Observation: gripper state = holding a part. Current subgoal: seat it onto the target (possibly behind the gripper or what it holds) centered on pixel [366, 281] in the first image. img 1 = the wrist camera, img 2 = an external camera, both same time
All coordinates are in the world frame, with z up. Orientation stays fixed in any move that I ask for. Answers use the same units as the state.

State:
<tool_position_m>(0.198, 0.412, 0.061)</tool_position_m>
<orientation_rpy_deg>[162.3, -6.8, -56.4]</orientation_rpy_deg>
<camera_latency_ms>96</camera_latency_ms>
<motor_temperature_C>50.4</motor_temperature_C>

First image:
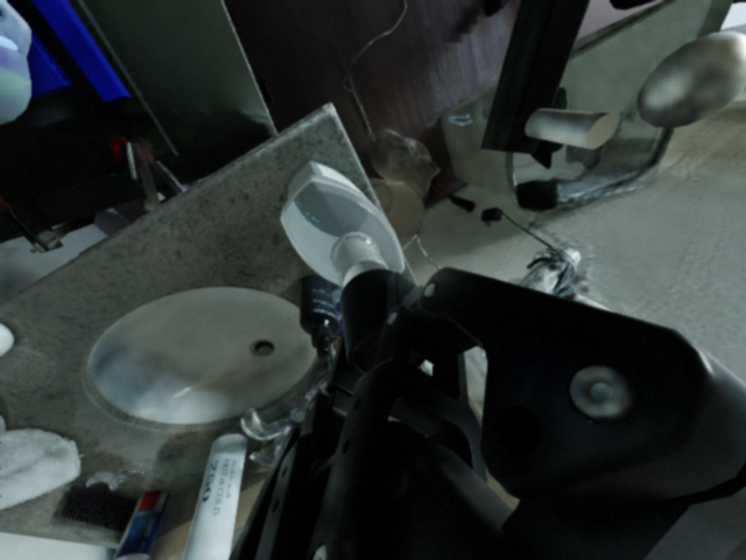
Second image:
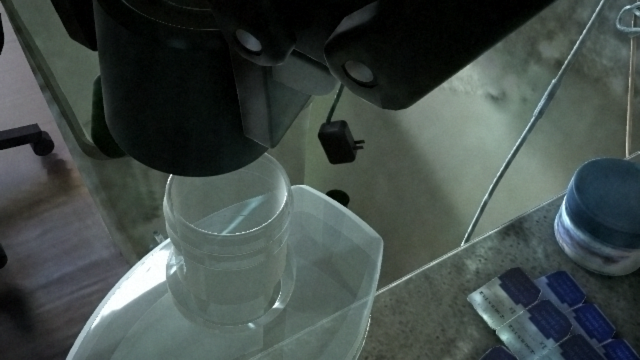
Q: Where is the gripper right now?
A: (0.198, 0.412, 0.061)

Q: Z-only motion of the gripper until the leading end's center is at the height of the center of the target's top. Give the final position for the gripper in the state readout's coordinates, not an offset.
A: (0.198, 0.412, 0.030)

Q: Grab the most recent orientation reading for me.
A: [162.3, -6.8, -56.4]
